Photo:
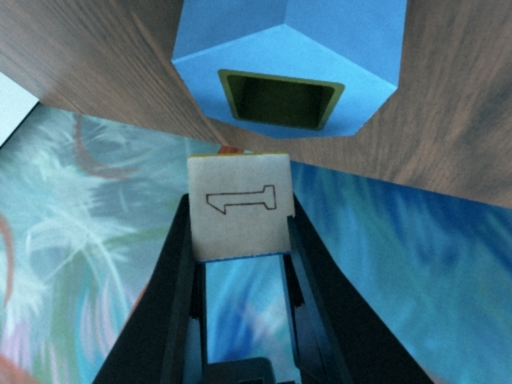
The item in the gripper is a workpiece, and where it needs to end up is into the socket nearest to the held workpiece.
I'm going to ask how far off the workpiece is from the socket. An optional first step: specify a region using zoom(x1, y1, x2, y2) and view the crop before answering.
zoom(90, 30, 390, 330)
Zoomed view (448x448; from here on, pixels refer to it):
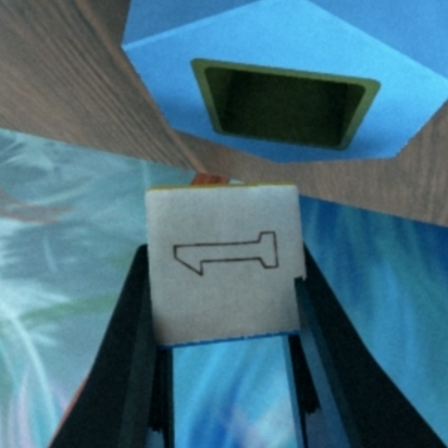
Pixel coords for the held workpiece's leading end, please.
(216, 199)
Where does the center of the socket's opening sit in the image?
(281, 113)
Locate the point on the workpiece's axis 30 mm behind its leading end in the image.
(226, 329)
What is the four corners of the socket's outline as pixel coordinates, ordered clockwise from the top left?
(202, 65), (368, 85), (338, 147), (222, 131)
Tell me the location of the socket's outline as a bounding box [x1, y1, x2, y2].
[202, 65, 368, 147]
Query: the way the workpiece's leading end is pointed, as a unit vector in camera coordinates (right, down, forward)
[-0.08, -0.99, 0.09]
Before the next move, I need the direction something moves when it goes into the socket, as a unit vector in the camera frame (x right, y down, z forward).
[0.16, -0.98, 0.11]
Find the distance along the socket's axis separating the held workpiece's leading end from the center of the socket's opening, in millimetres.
21 mm
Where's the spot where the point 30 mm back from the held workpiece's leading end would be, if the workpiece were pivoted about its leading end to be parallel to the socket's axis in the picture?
(193, 329)
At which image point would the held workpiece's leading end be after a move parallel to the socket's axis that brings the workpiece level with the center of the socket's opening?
(231, 113)
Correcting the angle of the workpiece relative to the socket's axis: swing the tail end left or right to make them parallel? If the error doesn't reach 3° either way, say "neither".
Left
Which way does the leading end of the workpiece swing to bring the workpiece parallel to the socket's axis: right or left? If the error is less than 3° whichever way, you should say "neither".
Right
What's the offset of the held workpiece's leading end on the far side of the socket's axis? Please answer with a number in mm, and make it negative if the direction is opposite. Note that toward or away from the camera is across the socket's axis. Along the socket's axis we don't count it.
5
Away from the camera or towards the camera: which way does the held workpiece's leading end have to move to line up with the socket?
Towards
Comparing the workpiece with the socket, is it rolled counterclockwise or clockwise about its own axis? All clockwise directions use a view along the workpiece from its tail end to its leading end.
Clockwise
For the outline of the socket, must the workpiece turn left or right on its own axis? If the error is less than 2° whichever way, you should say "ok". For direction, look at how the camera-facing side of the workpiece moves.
Left
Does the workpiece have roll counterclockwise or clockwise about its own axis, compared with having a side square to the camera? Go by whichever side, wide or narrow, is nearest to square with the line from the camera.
Clockwise
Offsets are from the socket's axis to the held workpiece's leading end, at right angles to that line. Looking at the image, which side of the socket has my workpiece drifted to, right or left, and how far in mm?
Left, 12 mm
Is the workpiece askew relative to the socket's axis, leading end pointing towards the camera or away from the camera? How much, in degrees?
Towards, 1°
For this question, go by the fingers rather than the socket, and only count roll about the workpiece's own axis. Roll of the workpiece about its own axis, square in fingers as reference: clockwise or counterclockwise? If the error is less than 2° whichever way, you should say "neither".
Clockwise
